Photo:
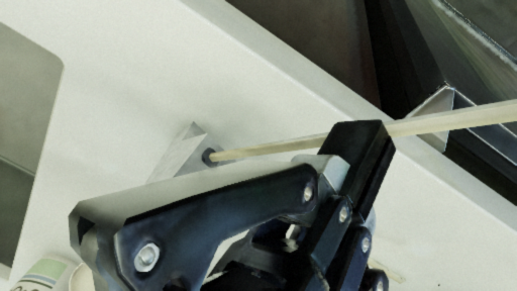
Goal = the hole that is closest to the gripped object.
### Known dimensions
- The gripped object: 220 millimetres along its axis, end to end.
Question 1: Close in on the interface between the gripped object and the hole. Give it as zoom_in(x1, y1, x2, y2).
zoom_in(160, 100, 270, 210)
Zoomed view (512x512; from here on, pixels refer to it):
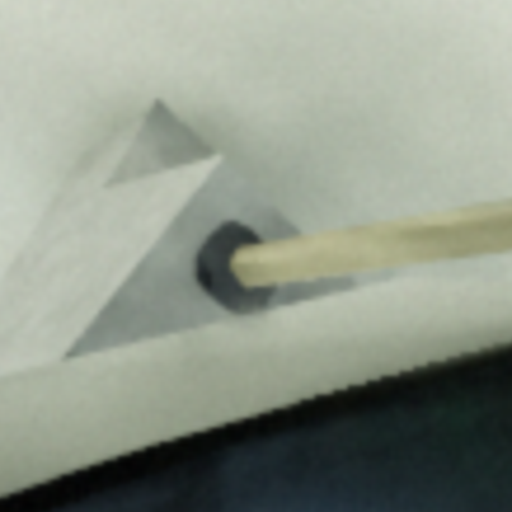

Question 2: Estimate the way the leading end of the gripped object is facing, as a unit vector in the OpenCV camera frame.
[-0.76, 0.13, 0.63]

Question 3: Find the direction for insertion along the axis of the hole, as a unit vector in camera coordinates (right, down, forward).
[-0.55, 0.09, 0.83]

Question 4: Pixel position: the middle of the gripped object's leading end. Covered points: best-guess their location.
[246, 267]

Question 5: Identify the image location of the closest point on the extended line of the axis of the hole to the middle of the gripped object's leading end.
[247, 267]

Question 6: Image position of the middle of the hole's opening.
[239, 268]

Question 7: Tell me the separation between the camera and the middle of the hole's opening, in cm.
20.5 cm

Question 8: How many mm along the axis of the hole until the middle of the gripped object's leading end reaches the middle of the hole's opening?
2.4 mm

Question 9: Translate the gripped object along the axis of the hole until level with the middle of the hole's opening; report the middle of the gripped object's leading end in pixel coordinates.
[237, 268]

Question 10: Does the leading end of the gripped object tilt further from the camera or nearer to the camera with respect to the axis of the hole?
nearer

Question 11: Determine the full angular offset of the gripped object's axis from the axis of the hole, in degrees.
17°

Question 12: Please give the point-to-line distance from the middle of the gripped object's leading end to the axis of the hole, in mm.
0.2 mm
